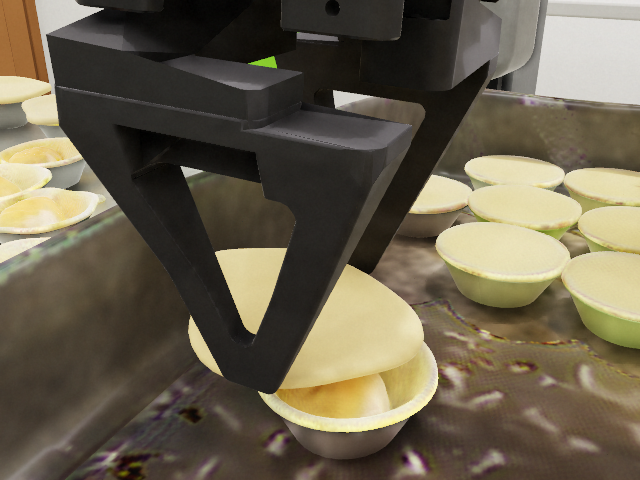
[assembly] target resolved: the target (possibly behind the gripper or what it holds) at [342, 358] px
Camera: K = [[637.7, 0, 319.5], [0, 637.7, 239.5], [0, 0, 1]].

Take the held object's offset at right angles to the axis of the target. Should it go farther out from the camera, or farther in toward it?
Farther in toward the camera, 11.3 mm.
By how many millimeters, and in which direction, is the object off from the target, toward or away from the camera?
11.3 mm away from the camera
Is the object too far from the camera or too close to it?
Too far from the camera, by 11.3 mm.
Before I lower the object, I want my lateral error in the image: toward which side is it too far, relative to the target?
The left.
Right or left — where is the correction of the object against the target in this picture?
Right
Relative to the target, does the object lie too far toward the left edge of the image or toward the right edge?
It lies too far toward the left edge.
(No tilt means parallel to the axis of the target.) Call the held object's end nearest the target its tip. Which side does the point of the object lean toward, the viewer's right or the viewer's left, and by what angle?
The viewer's left, 3°
